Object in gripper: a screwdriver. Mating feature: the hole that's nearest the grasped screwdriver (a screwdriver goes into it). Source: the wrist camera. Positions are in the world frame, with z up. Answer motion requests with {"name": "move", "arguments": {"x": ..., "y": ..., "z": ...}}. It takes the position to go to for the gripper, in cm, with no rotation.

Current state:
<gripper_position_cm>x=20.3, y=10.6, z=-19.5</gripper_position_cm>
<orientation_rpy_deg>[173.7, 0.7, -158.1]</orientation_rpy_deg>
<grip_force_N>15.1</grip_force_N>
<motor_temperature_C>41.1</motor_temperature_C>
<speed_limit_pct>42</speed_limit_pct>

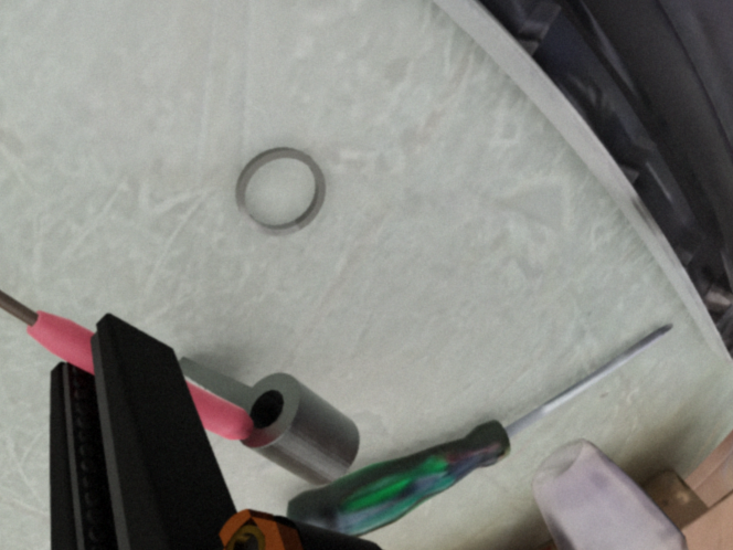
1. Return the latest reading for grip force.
15.1 N
